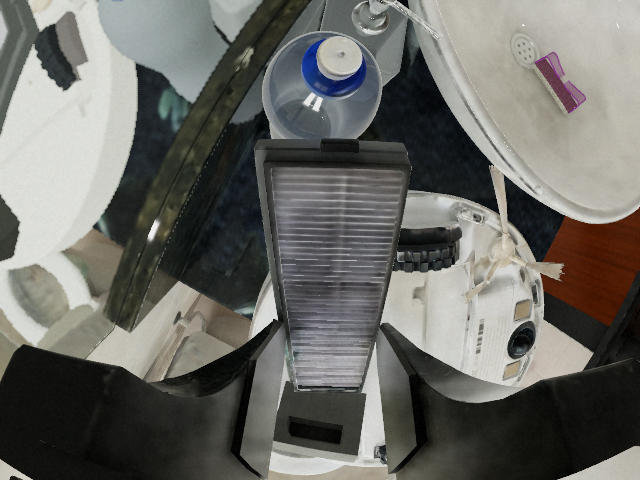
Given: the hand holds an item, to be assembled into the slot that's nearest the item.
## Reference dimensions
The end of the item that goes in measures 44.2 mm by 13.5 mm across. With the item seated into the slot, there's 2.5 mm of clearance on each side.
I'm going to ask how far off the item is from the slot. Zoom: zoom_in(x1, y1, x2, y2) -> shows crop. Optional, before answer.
zoom_in(160, 120, 520, 480)
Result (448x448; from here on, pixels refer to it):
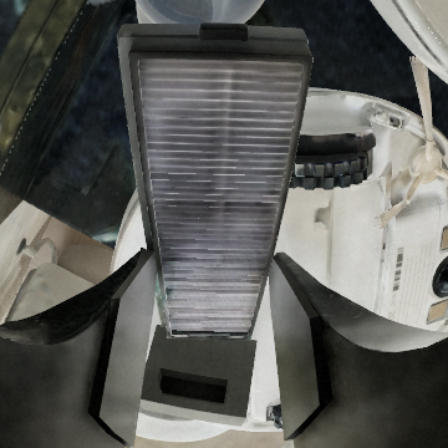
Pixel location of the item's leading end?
(205, 329)
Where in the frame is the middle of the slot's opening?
(191, 386)
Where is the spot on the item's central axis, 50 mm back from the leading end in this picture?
(207, 277)
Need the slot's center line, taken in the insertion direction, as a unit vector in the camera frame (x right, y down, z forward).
[0.01, 0.74, 0.67]
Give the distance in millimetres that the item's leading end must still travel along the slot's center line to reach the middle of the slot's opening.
Unclear at this size: roughly 88 to 119 mm. A closer look would settle it.
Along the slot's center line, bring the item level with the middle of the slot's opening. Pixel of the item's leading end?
(205, 382)
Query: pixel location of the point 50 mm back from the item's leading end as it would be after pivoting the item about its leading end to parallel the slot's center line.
(205, 279)
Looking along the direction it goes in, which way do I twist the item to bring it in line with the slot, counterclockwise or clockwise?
Twist it 8.6° clockwise.
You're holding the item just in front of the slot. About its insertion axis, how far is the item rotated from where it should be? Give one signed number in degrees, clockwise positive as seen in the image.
-8.6°
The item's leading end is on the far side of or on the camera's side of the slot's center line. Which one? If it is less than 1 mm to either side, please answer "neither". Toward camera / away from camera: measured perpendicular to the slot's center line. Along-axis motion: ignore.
Far side
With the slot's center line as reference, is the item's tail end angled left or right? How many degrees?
Right, 0.7°
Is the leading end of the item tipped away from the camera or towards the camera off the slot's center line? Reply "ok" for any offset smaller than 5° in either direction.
ok
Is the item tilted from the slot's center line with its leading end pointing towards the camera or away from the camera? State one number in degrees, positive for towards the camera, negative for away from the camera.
1.4
